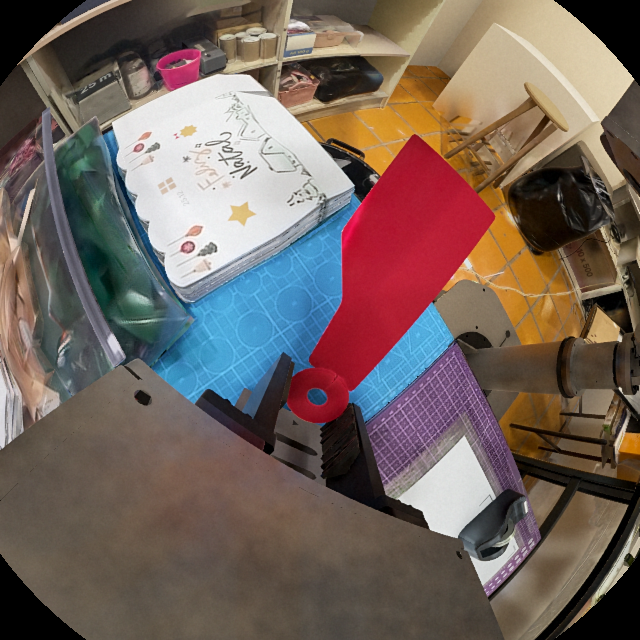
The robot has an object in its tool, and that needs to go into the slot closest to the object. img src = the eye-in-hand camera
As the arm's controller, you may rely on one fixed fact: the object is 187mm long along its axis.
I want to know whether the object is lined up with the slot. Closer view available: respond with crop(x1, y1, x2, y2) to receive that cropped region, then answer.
crop(180, 180, 510, 510)
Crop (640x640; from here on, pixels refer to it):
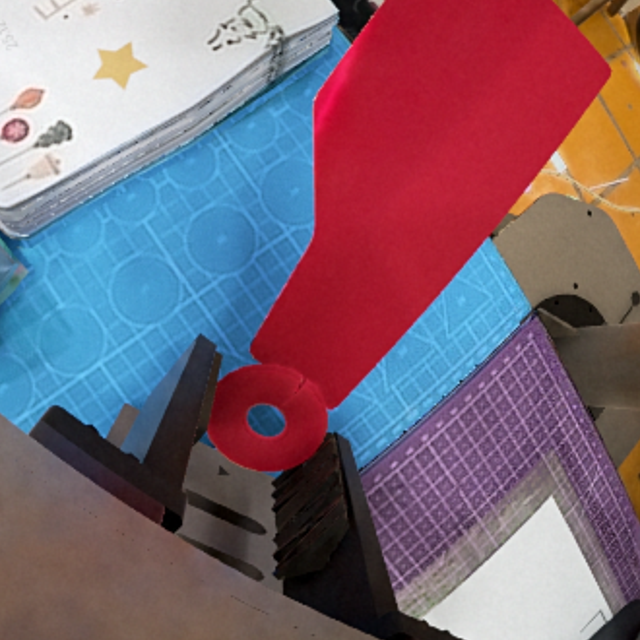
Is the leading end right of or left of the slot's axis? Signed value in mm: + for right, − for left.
-2.9
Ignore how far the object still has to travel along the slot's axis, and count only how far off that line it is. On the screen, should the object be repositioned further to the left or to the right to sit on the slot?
It should be repositioned further to the right.
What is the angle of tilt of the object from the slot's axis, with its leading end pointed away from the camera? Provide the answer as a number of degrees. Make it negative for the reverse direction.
-6
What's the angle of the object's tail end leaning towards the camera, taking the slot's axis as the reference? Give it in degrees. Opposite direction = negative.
-6
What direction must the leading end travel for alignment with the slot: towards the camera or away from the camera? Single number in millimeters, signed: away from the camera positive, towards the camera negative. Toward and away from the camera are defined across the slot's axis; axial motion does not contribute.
4.7
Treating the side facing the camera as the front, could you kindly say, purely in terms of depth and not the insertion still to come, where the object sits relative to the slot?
In front of it
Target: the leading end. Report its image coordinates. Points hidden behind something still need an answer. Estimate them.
(237, 465)
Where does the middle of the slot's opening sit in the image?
(216, 509)
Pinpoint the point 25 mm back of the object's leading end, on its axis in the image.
(277, 404)
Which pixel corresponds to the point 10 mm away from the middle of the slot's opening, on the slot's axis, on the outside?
(229, 491)
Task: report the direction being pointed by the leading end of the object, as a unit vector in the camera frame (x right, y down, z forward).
[-0.50, 0.85, 0.14]
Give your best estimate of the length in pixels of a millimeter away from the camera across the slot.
1.8
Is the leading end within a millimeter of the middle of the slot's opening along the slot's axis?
no
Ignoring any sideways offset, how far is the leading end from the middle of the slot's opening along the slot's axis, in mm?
24.3 mm
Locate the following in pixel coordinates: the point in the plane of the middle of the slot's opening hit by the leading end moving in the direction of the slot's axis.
(204, 511)
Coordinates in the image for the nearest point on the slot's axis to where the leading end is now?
(249, 464)
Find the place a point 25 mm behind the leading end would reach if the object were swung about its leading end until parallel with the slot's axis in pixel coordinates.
(277, 408)
